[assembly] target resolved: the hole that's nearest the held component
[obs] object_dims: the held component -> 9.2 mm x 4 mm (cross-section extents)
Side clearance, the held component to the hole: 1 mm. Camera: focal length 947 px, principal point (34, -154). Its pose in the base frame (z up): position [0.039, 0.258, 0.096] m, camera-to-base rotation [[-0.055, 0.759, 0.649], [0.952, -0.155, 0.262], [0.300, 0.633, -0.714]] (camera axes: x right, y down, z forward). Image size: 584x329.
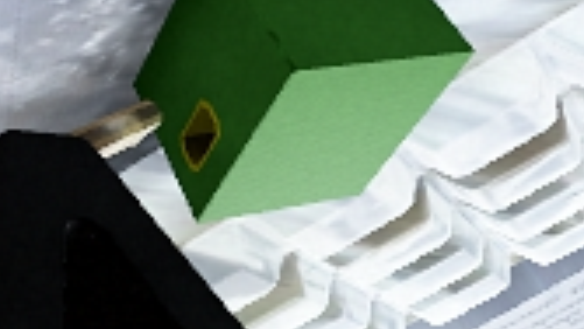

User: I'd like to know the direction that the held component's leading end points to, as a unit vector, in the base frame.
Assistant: [0.37, 0.87, -0.34]

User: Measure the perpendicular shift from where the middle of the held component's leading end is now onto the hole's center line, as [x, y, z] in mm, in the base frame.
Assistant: [6.5, -1.4, -0.1]

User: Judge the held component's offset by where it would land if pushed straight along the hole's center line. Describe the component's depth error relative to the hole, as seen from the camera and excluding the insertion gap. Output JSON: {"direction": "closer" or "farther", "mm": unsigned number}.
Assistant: {"direction": "closer", "mm": 5.7}

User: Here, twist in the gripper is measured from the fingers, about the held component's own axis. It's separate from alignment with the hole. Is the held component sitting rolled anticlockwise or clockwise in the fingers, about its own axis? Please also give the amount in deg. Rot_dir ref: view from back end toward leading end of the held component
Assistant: Unclear from this view: probably between 24.0° clockwise and 3.0° anticlockwise. A closer look or another angle would help.

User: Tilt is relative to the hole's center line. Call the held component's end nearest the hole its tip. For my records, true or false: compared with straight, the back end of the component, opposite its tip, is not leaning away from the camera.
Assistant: True

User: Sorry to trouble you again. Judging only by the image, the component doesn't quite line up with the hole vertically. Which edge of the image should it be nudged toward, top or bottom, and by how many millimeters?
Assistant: Bottom, 3.4 mm

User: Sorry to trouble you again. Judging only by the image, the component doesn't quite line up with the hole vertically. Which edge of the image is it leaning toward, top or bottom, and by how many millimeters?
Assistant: Top, 3.4 mm

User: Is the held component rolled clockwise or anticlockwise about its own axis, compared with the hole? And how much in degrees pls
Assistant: Unclear from this view: probably between 25.0° clockwise and 3.0° anticlockwise. A closer look or another angle would help.

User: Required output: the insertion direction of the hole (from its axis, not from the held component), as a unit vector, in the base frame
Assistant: [0.20, 0.98, 0.00]

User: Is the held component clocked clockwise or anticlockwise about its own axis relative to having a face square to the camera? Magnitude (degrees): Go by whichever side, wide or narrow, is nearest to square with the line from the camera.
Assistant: Hard to tell from this view: probably between 6.0° anticlockwise and 34.0° anticlockwise. I'd look again from closer, or from another side.
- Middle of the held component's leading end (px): (141, 121)
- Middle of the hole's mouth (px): (199, 136)
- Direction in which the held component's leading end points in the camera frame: [0.70, -0.07, 0.71]
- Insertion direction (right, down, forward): [0.92, 0.00, 0.39]
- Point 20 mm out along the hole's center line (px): (93, 150)

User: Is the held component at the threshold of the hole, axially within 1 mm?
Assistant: No
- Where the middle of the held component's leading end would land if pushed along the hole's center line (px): (213, 112)
